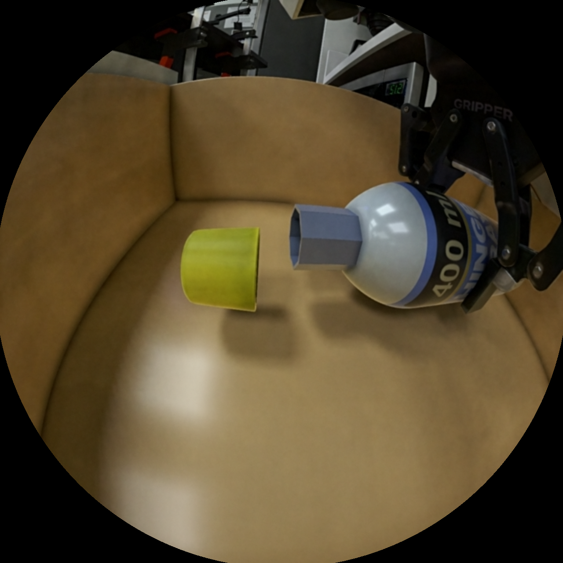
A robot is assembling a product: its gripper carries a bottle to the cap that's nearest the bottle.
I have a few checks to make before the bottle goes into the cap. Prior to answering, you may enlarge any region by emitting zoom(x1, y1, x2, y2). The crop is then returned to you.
zoom(180, 140, 420, 380)
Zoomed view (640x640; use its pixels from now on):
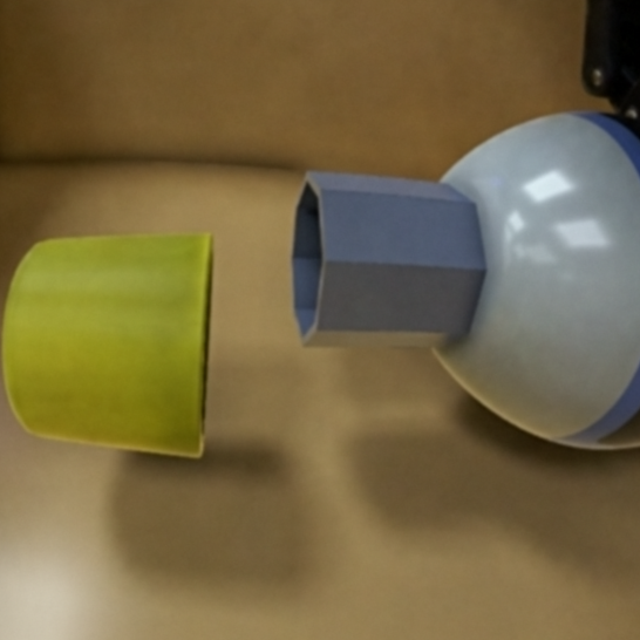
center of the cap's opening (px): (206, 345)
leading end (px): (305, 259)
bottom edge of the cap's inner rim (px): (202, 440)
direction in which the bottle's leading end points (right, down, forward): [-0.99, 0.01, -0.12]
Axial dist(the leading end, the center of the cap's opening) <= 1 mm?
no
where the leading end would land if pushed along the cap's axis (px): (212, 252)
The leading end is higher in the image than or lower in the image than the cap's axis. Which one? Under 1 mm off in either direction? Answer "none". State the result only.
higher
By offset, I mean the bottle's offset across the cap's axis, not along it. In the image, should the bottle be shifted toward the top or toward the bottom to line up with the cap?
Toward the bottom
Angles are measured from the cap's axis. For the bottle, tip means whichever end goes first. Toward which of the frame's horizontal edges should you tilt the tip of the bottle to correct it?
Toward the top edge
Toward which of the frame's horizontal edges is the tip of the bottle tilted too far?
Toward the bottom edge
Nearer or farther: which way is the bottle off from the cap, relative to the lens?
Farther
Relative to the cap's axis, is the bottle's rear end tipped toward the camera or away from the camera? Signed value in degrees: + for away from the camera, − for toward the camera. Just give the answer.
+2
